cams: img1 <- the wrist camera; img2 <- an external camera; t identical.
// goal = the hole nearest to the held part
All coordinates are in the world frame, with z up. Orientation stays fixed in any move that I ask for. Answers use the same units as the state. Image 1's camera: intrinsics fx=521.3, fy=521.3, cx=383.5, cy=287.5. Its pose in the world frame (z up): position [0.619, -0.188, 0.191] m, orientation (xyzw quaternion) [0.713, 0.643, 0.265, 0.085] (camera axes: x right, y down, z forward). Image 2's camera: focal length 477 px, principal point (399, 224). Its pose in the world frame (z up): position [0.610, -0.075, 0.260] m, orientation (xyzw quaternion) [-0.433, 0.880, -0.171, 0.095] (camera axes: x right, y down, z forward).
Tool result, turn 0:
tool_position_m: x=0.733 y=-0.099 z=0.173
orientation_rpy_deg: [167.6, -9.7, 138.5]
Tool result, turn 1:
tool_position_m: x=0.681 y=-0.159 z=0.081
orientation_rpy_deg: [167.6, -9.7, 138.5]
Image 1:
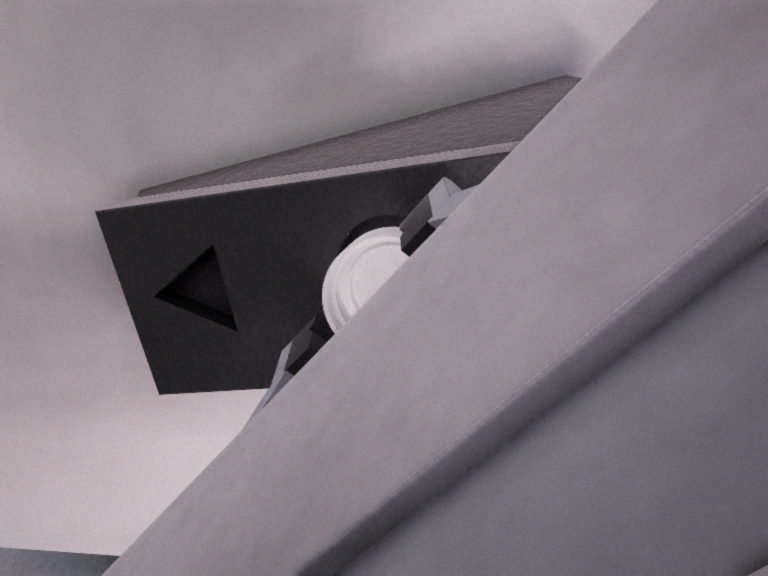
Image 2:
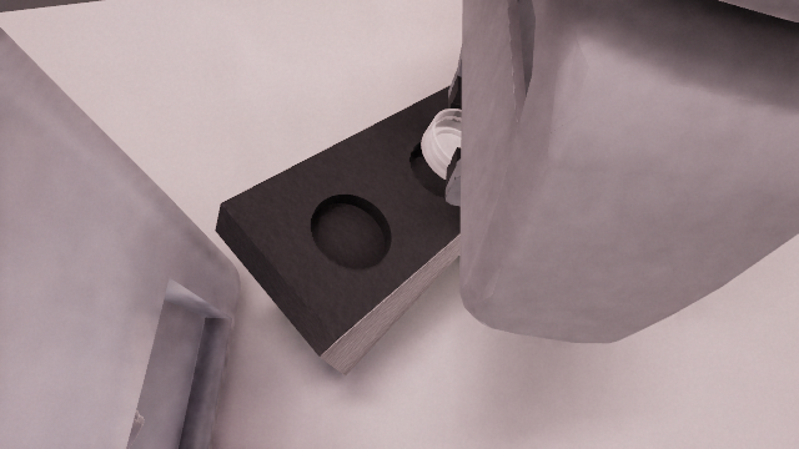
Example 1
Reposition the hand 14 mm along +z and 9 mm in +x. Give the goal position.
x=0.690 y=-0.159 z=0.095
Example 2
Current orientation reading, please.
[167.6, -9.7, 138.5]
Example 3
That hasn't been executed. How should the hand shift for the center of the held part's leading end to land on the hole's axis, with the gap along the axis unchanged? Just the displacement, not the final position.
x=0.001 y=-0.002 z=-0.001
